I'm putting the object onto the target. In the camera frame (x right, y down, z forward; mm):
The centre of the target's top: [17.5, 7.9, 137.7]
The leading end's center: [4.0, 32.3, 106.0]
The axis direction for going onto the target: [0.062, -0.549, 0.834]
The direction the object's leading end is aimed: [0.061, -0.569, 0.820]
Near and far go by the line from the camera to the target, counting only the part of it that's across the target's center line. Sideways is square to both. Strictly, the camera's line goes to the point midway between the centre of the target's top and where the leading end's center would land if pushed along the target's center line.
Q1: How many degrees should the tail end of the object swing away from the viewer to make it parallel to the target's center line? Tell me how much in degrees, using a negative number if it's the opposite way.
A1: -1.4
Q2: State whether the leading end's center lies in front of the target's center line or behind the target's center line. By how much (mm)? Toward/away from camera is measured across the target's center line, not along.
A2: 2.3 mm behind
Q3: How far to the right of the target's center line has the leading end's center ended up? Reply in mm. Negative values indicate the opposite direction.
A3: -11.1
